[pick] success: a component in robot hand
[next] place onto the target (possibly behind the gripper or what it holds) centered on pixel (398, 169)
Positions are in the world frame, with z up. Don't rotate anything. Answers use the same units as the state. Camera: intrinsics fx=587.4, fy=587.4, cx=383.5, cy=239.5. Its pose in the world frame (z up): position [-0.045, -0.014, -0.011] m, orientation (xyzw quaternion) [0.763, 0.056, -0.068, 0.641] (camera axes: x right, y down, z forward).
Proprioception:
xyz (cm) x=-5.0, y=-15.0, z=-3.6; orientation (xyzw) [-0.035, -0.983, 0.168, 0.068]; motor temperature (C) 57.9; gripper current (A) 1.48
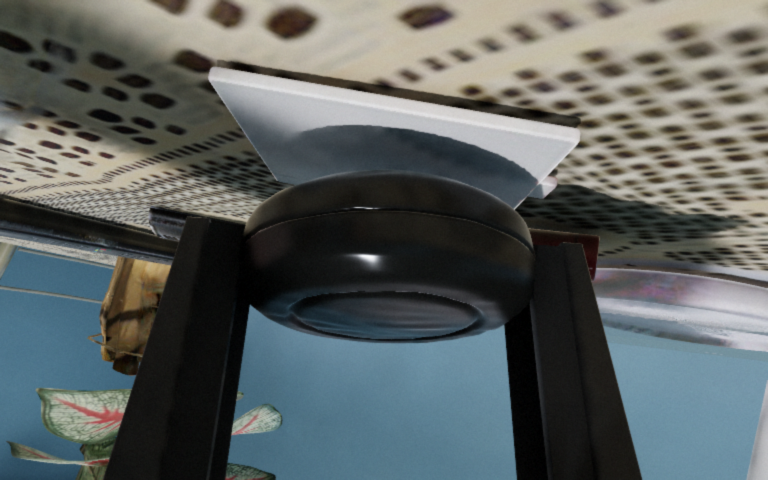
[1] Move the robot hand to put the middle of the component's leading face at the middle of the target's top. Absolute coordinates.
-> x=-5.0, y=-15.1, z=-4.8
